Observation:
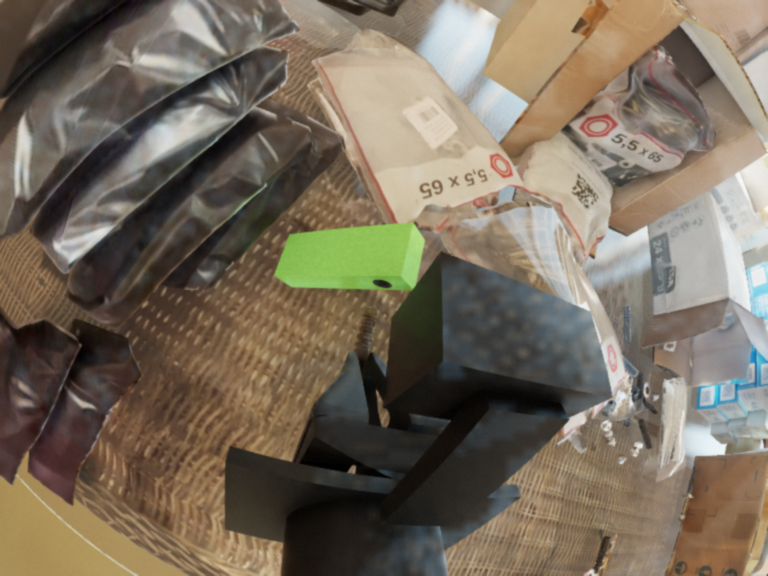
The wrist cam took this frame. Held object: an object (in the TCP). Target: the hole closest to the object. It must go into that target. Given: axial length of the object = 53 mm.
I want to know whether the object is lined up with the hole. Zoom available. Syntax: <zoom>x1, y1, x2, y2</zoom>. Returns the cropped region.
<zoom>330, 270, 430, 370</zoom>
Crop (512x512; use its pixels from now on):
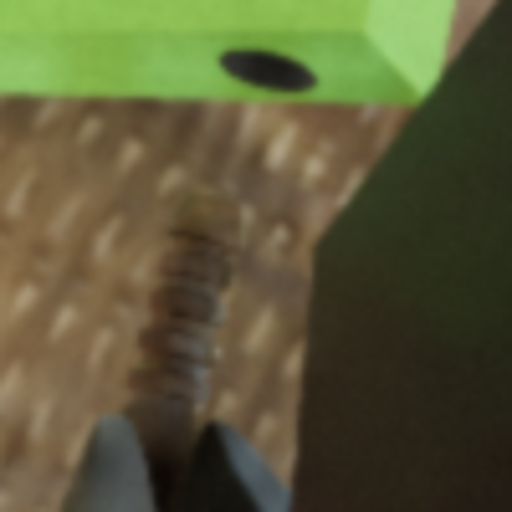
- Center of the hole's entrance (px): (267, 71)
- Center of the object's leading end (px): (213, 199)
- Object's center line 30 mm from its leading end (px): (152, 449)
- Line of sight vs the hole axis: 69°
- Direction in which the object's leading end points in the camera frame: [0.23, -0.94, 0.26]
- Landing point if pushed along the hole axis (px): (240, 93)
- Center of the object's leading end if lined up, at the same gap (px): (240, 181)
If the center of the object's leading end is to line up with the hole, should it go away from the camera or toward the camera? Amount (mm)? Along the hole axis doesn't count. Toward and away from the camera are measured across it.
Toward, 9 mm
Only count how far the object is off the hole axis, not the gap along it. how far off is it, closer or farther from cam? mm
farther, 9 mm
